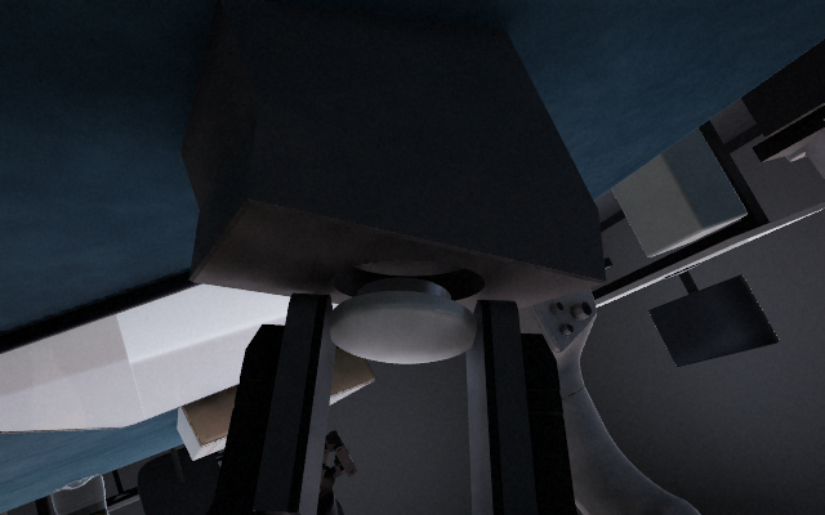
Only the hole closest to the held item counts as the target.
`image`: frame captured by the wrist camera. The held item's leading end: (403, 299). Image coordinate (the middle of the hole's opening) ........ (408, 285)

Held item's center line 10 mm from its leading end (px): (402, 346)
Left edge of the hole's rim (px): (332, 284)
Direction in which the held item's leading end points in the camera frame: [0.03, -0.86, 0.50]
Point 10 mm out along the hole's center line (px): (407, 334)
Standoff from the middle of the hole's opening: 2.9 mm
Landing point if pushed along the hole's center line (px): (403, 286)
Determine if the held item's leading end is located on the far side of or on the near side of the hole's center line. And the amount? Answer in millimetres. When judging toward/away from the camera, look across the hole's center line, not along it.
Far side, 0.4 mm
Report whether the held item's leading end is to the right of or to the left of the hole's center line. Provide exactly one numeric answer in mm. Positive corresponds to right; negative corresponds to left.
-0.9
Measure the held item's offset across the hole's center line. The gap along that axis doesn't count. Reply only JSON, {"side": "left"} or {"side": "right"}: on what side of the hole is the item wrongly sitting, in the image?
{"side": "left"}
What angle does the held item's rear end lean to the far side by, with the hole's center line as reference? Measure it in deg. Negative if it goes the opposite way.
-11
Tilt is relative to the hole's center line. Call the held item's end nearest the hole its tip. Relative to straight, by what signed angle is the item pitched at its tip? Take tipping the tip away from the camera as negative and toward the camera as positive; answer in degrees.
-11°
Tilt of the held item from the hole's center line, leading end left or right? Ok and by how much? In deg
Right, 1°
